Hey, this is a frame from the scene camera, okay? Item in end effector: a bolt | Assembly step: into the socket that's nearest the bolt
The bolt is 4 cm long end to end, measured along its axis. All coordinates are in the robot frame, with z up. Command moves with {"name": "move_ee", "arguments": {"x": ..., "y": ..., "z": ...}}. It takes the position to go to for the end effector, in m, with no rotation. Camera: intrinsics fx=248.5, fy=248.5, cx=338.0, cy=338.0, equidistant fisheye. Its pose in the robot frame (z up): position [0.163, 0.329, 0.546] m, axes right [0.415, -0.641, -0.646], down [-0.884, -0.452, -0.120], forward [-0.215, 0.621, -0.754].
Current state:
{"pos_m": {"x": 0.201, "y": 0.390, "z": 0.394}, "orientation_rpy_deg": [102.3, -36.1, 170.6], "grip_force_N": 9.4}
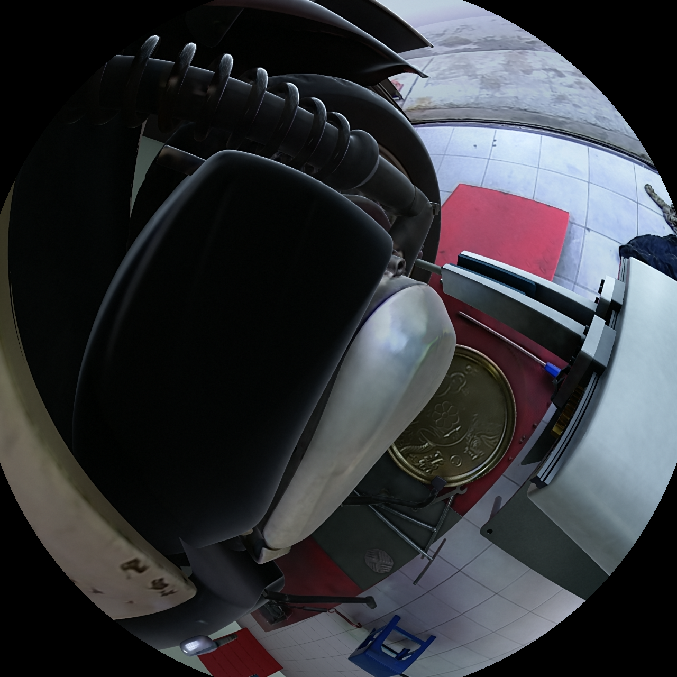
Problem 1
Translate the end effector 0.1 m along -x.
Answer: {"name": "move_ee", "arguments": {"x": 0.101, "y": 0.390, "z": 0.394}}
